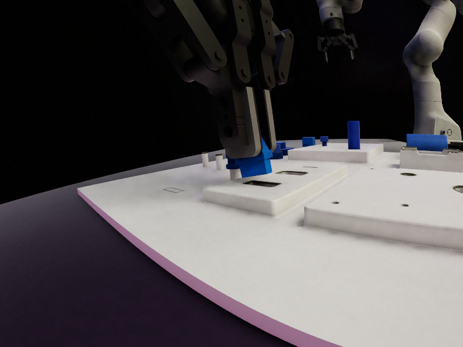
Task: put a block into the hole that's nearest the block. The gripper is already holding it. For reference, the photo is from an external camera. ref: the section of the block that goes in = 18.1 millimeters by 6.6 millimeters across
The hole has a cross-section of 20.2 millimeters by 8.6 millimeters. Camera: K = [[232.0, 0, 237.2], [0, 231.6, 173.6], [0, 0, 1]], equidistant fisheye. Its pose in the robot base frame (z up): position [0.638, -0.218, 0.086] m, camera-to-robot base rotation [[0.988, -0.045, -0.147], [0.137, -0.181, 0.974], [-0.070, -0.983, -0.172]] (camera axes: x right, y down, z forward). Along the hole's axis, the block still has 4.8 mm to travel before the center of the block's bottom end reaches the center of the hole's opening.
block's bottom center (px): [256, 175]
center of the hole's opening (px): [261, 183]
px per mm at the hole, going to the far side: 0.4
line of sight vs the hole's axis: 77°
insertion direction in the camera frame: [0.07, 0.98, 0.17]
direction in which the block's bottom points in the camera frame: [0.20, 0.98, 0.05]
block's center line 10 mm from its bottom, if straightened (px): [255, 158]
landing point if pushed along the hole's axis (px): [257, 183]

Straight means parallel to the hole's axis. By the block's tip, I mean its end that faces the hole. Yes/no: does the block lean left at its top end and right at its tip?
yes

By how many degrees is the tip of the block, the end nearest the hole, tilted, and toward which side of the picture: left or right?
8° to the right

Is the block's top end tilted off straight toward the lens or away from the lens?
Away from the lens, 6 degrees.

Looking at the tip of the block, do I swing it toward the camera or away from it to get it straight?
Away

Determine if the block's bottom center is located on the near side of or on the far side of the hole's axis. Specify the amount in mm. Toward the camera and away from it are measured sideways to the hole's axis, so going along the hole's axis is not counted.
Hard to tell from this view: probably between 6.0 mm to the near side and 6.0 mm to the far side. I'd look again from closer, or from another side.

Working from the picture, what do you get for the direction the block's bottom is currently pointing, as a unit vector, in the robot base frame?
[0.15, -0.10, -0.98]

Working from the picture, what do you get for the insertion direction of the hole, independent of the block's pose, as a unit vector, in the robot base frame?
[0.00, 0.00, -1.00]

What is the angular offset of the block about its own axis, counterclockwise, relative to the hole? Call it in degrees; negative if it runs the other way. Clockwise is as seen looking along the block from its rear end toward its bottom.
6

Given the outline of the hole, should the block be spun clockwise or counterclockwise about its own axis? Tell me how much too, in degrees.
clockwise, 6°

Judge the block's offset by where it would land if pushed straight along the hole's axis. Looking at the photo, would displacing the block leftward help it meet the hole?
No

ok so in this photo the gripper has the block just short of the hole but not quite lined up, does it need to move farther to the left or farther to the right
farther to the right

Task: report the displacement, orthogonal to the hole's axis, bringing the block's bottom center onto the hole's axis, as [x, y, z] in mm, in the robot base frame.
[2.5, -1.2, 0.0]

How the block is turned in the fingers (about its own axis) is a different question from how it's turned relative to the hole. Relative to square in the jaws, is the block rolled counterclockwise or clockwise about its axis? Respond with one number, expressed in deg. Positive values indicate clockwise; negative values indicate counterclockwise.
-4

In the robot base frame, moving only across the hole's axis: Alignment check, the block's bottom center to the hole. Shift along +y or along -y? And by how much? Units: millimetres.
Unclear from this view: probably between 9.0 mm -y and 2.0 mm +y. A closer look or another angle would help.

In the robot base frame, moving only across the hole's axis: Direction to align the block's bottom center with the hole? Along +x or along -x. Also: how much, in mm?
+x, 2.5 mm
